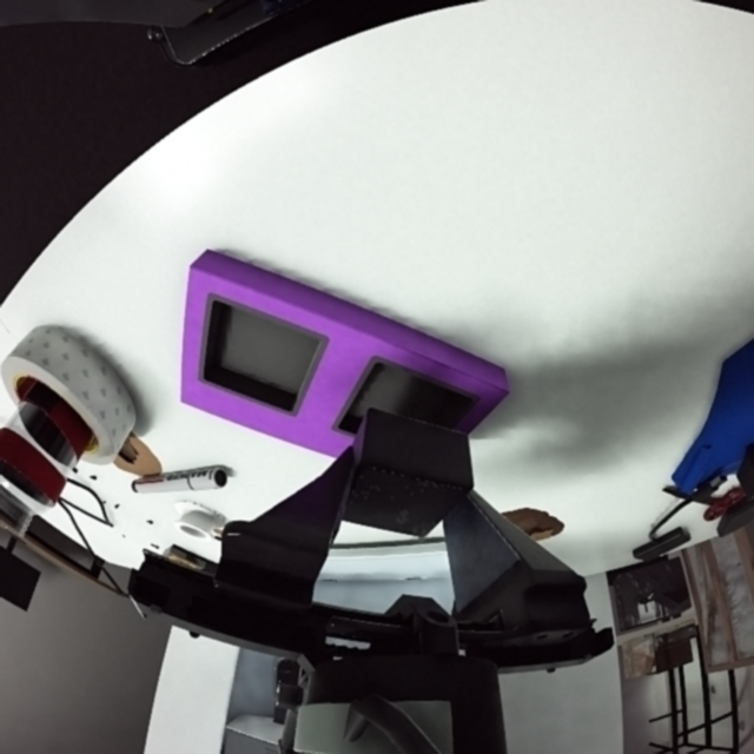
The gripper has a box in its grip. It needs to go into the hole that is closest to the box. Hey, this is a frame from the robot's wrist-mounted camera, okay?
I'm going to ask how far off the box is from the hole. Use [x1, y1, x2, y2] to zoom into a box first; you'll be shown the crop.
[300, 330, 530, 560]
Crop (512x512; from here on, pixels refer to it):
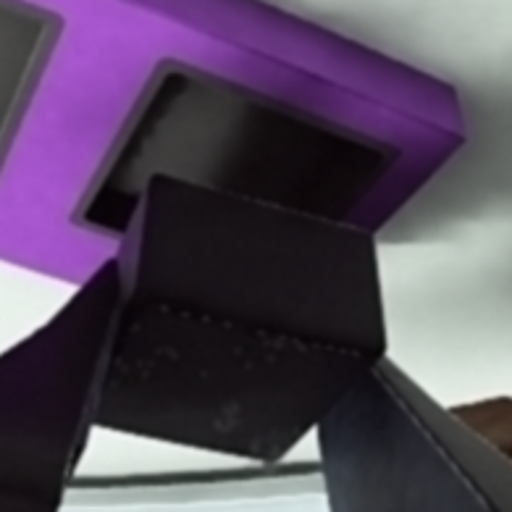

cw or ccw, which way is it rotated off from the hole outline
ccw

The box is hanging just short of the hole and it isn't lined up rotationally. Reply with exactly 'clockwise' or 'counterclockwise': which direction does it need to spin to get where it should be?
clockwise

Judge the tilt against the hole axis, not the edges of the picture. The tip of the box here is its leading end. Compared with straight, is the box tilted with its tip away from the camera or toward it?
It's tilted with its tip away from the camera.

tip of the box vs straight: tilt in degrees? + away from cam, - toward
+3°

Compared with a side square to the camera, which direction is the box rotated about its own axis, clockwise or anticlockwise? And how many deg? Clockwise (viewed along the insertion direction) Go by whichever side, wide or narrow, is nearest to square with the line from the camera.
Clockwise, 19 degrees

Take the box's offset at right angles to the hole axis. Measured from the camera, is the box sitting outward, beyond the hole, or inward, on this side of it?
Outward

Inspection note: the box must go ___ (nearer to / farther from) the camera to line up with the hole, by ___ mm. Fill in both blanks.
Nearer to, 8.2 mm
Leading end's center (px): (224, 273)
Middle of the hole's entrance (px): (226, 189)
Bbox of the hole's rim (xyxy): [81, 69, 386, 280]
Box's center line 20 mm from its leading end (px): (221, 350)
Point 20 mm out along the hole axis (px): (222, 262)
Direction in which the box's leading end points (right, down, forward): [0.08, -0.64, 0.77]
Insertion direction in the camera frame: [0.08, -0.68, 0.73]
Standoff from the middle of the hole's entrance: 17.0 mm
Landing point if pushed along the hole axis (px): (227, 213)
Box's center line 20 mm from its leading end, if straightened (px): (220, 353)
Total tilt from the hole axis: 3 degrees
